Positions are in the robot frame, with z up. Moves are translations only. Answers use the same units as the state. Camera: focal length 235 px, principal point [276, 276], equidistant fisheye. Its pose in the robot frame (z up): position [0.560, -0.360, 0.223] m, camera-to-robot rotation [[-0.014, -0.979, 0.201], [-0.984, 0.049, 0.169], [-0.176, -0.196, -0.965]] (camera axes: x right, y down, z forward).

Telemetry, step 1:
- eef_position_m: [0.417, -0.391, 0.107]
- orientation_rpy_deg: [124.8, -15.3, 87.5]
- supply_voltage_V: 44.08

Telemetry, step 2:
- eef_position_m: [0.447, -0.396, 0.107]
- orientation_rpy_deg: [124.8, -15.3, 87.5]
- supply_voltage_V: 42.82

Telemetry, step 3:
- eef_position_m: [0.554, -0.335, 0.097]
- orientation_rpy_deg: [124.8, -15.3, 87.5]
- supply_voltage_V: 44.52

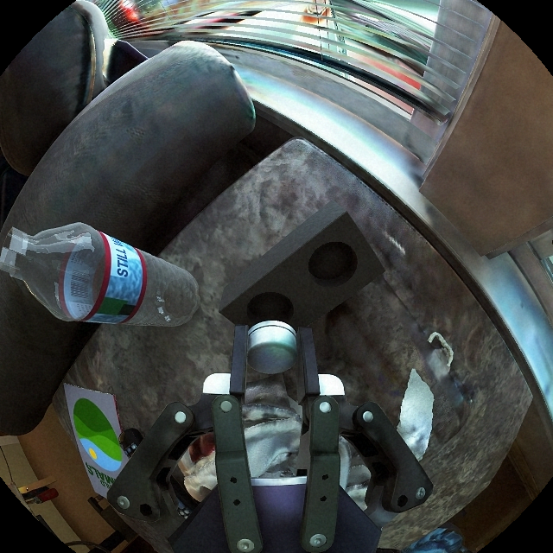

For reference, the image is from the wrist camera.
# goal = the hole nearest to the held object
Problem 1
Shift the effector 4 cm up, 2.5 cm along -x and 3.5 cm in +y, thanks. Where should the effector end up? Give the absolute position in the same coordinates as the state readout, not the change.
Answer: [0.529, -0.300, 0.137]
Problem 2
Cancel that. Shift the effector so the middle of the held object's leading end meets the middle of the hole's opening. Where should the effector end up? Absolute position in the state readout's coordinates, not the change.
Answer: [0.571, -0.332, 0.084]
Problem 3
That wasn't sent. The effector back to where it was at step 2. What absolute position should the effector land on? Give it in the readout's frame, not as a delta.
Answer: [0.447, -0.396, 0.107]
